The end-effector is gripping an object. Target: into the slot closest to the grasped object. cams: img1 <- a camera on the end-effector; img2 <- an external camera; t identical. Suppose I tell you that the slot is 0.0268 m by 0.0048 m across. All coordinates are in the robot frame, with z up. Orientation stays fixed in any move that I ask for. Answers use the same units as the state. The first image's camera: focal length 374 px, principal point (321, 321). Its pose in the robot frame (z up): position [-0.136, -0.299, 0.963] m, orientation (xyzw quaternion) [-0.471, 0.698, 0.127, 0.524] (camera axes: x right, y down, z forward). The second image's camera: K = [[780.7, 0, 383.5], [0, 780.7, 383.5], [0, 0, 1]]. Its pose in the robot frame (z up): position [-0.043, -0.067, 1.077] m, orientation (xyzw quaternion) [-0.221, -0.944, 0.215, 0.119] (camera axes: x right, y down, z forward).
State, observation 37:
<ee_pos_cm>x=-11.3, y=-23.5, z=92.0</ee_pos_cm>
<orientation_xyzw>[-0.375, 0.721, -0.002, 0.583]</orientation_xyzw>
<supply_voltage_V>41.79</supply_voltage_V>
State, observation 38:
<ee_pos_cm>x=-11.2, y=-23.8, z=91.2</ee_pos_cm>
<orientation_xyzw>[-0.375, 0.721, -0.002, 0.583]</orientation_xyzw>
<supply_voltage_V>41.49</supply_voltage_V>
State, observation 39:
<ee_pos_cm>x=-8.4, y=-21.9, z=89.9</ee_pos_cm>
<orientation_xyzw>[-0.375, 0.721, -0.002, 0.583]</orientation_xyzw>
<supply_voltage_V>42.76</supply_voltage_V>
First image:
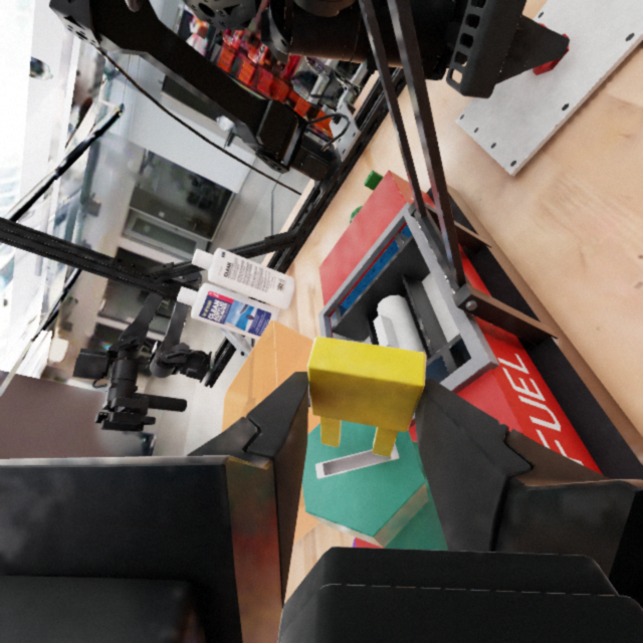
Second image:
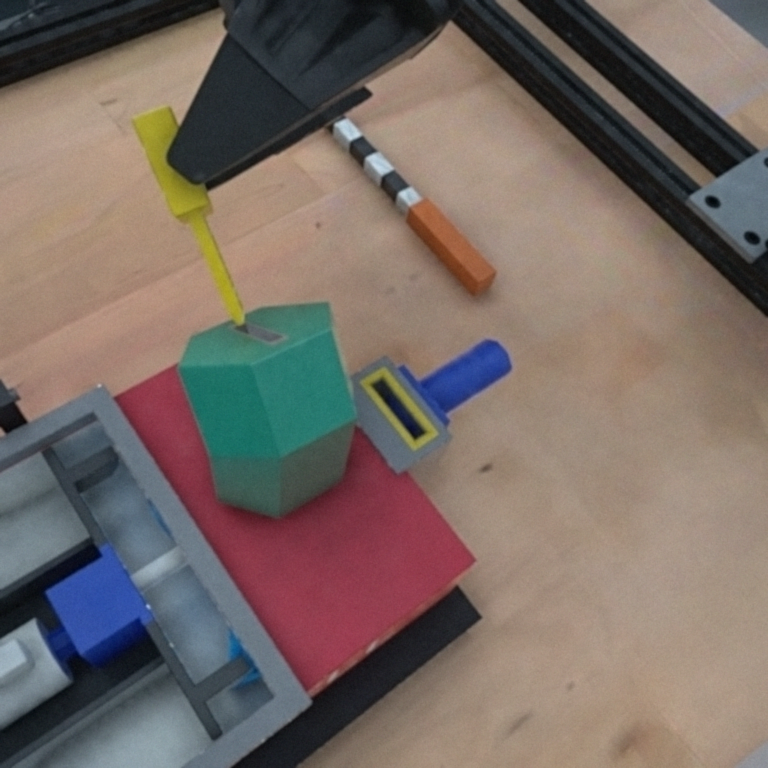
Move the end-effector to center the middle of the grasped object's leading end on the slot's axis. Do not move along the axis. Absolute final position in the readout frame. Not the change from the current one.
x=-8.7, y=-21.8, z=89.9
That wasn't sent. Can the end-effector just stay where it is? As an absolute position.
x=-8.4, y=-21.9, z=89.9
